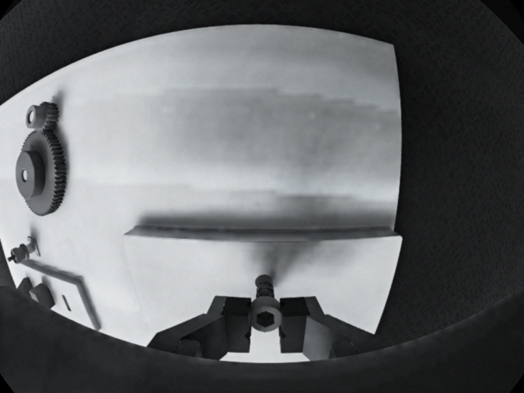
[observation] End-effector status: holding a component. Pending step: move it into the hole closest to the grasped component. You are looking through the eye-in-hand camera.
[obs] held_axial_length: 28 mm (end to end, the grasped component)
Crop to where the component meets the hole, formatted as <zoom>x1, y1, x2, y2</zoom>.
<zoom>220, 250, 320, 350</zoom>
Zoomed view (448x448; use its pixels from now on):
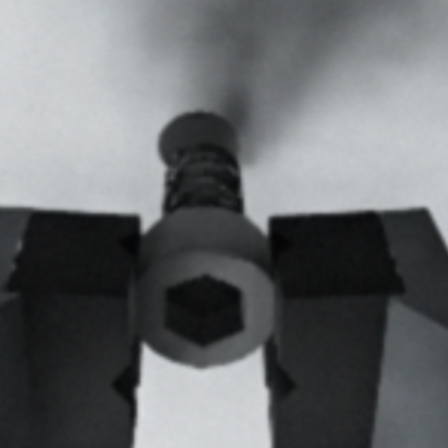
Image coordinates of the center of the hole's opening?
(199, 146)
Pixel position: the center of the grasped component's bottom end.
(203, 174)
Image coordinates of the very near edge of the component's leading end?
(201, 140)
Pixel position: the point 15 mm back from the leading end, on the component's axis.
(203, 238)
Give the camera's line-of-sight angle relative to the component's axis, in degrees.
25
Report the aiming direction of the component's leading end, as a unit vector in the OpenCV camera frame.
[0.01, -0.02, 1.00]
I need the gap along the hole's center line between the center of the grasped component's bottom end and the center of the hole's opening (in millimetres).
2.4
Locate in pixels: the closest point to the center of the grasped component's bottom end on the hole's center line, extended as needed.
(199, 157)
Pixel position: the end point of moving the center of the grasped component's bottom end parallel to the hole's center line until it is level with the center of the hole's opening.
(202, 162)
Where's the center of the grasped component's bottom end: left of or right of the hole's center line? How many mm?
0.3 mm right
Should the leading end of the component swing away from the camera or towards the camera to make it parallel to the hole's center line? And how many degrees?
9° towards
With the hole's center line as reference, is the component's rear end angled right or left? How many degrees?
1° left
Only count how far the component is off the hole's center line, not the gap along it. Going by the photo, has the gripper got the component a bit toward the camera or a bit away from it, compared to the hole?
A bit away from the camera, 2.3 mm.
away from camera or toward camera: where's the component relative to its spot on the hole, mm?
away from camera, 2.3 mm
